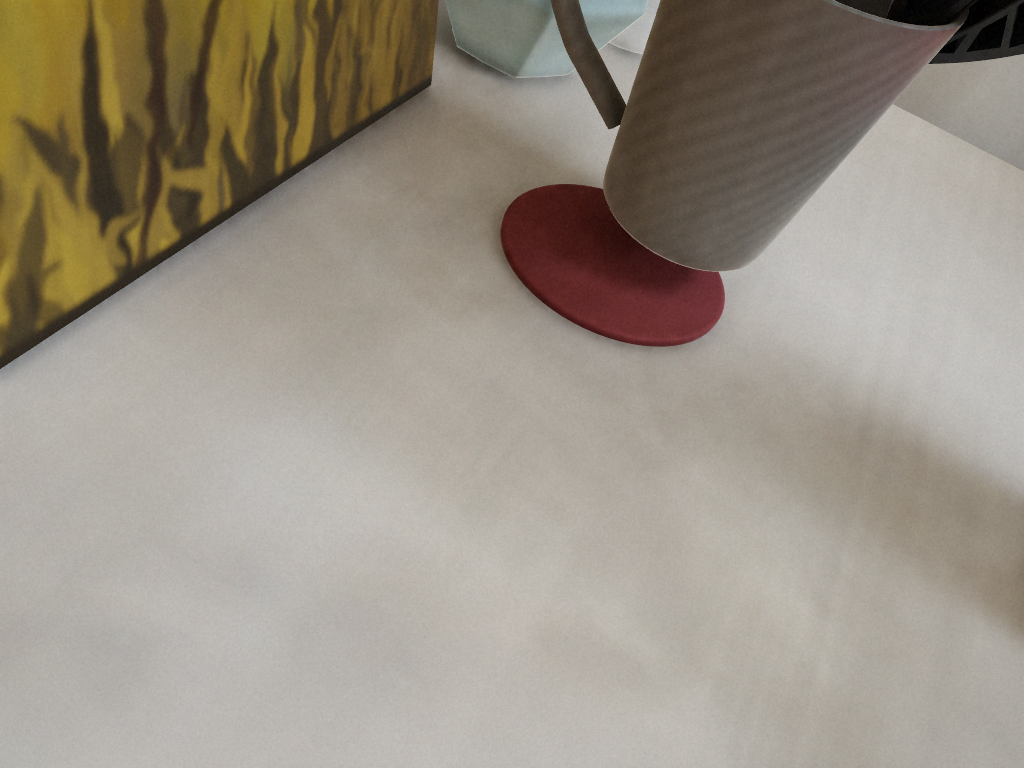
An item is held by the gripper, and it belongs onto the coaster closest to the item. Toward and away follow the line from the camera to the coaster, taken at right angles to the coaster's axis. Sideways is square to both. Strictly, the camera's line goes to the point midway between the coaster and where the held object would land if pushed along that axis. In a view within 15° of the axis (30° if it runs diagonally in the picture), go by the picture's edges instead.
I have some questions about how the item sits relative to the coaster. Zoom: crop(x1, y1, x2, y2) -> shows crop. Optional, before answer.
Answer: crop(410, 0, 930, 520)
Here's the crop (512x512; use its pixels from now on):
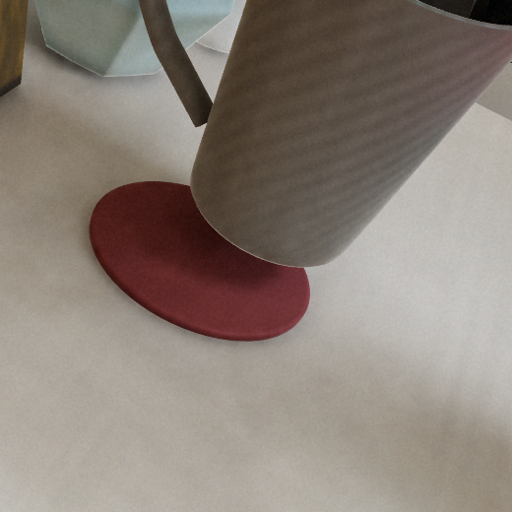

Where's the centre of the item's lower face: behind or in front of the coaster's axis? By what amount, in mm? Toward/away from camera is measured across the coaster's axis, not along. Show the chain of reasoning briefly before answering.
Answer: Lower end at [267, 210], coaster at [203, 252]
Gap along the axis ≈ 20.7 mm
Pushed straight on, it lands at [245, 253]
Its miss has a component of 18.0 px away from the viewer
Scale that way ≈ 1.41 px/mm
Offset = 18.0 / 1.41 = 12.8 mm
Answer: behind, 12.8 mm

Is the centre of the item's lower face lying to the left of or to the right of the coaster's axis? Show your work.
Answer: Lower end at [267, 210], coaster at [203, 252]
Gap along the axis ≈ 20.7 mm
Pushed straight on, it lands at [245, 253]
Its miss has a component of 37.9 px to the right
Scale that way ≈ 2.61 px/mm
Offset = 37.9 / 2.61 = 14.5 mm
Answer: right

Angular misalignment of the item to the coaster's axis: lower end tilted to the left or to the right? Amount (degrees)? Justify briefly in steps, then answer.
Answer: Lower end at [267, 210]
50 mm back along its center line: [330, 98]
If it were straight, that would be at [329, 93]
The difference has a component of 2.3 px to the right
At about 2.96 px/mm, that's 2.3 / 2.96 = 0.8 mm
Its tail end leans asin(0.8 / 50) = 1° that way, so its lower end points to the left
Answer: left, 1°

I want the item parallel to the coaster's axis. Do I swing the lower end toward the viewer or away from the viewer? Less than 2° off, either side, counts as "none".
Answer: toward

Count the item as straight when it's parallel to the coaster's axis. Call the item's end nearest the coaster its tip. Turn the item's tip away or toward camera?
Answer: toward
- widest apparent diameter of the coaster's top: 236 px
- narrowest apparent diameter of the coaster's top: 129 px
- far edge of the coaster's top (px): [231, 200]
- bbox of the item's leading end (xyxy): [189, 157, 344, 269]
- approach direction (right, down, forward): [-0.31, 0.68, 0.67]
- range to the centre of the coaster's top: 37.6 cm
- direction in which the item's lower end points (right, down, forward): [-0.30, 0.64, 0.71]
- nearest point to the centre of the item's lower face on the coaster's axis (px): [224, 208]
